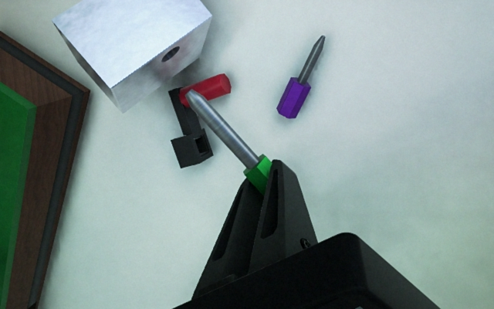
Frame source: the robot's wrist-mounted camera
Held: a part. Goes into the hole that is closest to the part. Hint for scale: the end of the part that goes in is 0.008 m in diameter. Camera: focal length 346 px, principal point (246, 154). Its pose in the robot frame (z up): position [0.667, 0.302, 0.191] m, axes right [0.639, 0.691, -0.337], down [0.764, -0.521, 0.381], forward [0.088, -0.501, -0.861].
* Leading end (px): (188, 92)
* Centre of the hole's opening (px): (170, 54)
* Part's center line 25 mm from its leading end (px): (224, 131)
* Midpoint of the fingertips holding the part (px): (268, 173)
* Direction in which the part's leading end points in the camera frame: [-0.66, -0.73, -0.18]
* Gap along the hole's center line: 18.7 mm
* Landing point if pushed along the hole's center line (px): (162, 60)
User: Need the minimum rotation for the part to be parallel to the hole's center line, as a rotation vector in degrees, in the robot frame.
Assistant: [0, -6, 1]
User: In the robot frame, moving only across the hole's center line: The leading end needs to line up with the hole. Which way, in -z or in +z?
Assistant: -z
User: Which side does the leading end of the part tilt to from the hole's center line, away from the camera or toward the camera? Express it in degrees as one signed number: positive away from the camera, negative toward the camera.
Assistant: -5.6
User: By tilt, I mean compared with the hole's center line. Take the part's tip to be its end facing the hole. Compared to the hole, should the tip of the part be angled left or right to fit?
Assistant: Right.
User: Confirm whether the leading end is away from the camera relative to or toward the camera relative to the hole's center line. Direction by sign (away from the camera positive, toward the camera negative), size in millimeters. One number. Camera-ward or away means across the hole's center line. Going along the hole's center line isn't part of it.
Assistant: -0.8
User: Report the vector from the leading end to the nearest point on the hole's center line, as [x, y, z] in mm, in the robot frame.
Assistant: [0.0, 3.9, -3.3]
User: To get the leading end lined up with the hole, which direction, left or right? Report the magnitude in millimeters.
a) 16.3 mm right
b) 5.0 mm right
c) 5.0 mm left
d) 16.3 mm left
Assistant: b
